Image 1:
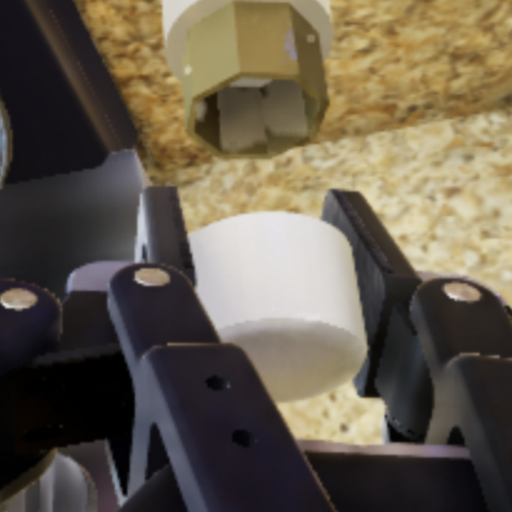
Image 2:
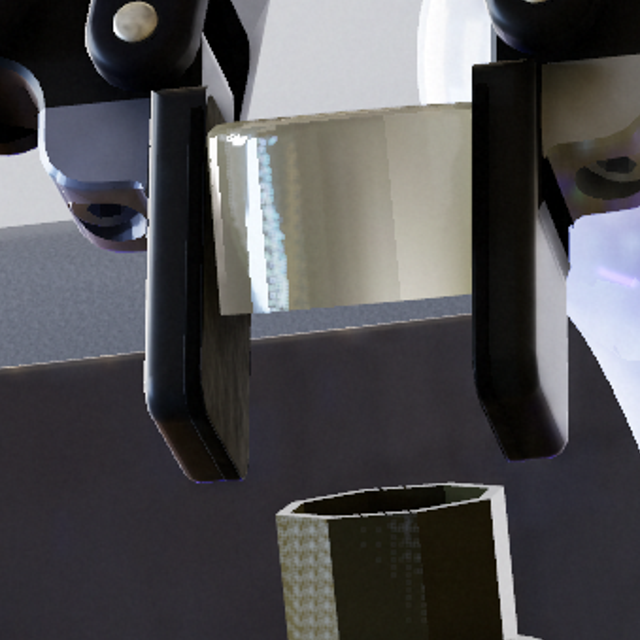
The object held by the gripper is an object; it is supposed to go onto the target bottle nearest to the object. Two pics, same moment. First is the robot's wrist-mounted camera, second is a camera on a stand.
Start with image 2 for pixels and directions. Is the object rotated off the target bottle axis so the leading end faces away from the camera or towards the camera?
towards

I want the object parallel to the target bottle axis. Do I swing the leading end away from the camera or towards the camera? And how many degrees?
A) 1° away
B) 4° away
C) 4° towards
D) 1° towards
B

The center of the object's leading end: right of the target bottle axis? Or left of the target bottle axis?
left

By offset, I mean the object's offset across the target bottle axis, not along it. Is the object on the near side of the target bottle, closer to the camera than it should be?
Yes

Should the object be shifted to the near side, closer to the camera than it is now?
No
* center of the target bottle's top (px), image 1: [255, 118]
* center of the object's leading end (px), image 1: [260, 265]
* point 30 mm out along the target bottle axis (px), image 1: [271, 266]
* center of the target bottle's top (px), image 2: [390, 500]
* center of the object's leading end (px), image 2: [362, 301]
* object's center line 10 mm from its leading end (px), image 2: [354, 207]
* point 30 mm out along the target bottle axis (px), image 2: [363, 224]
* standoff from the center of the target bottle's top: 23 mm
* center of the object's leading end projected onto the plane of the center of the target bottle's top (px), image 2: [383, 514]
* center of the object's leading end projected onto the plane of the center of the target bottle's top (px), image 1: [250, 160]

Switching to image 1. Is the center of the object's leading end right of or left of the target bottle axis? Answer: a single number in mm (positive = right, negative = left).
-2

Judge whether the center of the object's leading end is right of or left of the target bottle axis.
left
